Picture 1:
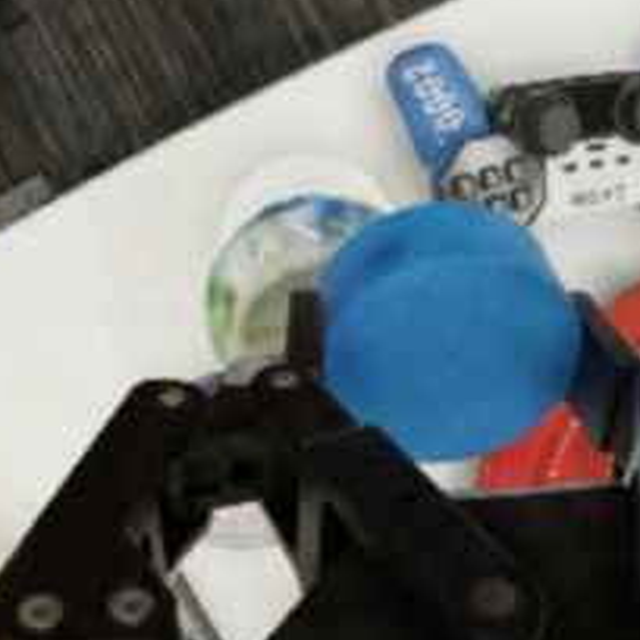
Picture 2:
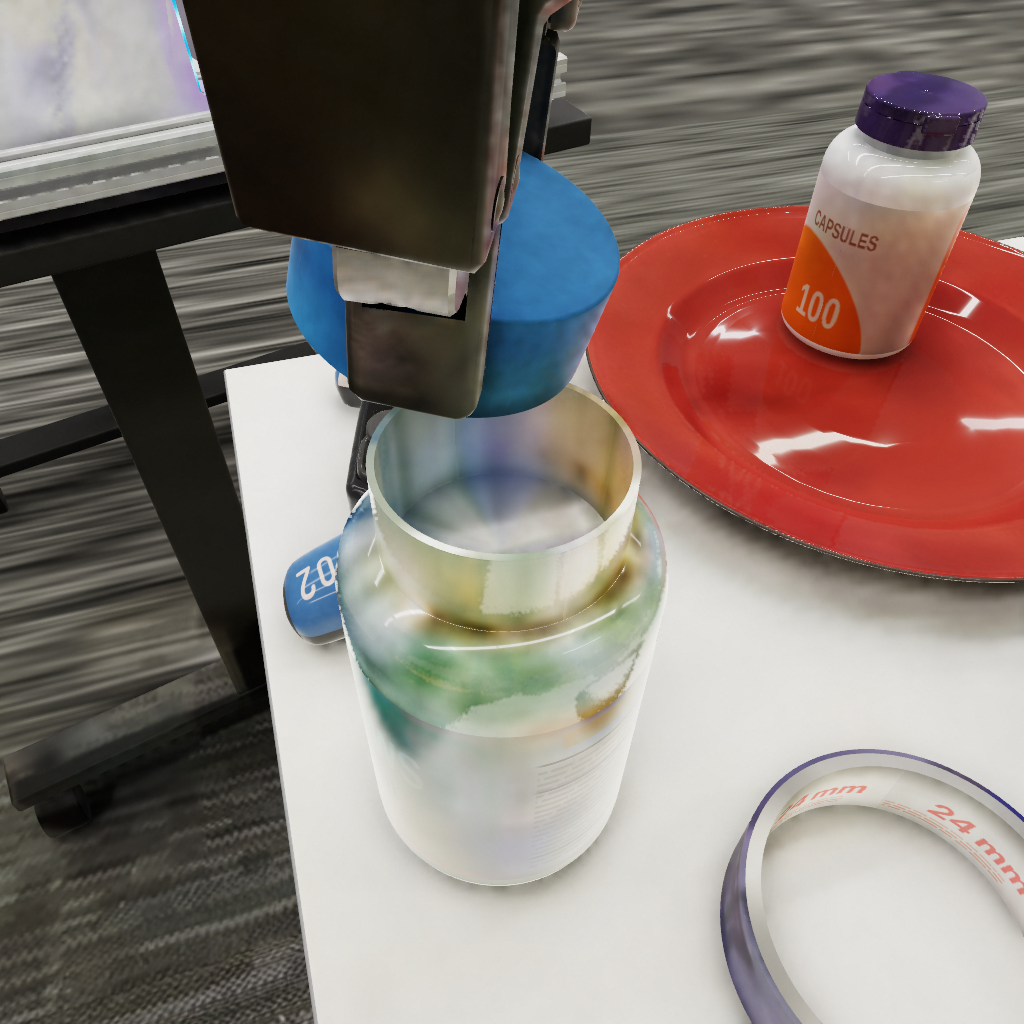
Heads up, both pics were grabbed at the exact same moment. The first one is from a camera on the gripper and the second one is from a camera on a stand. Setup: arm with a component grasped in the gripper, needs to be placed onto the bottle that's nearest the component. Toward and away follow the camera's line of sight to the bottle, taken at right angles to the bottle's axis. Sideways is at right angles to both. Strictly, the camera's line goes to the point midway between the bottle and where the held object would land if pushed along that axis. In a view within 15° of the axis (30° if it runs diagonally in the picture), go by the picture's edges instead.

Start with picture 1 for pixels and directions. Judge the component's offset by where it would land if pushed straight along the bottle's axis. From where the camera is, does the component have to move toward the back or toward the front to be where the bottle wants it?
back
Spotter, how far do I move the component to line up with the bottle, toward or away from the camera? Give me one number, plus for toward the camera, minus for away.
-7.4 mm
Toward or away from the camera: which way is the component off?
Toward the camera
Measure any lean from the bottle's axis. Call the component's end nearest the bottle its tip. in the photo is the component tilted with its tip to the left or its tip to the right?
right
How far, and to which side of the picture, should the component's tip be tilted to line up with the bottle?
7° to the left
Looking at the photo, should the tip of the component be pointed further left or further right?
It should be pointed further left.
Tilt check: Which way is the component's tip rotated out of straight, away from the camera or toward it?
The tip is rotated 15° toward the camera.
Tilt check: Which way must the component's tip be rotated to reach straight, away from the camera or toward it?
The tip must be rotated 15° away from the camera.
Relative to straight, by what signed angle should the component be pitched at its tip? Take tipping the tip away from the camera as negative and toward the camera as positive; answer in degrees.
-15°
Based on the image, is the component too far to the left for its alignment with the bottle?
No
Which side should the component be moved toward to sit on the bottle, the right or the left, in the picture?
left
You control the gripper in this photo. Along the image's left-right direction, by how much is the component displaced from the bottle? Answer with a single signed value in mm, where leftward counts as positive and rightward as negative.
-28.9 mm
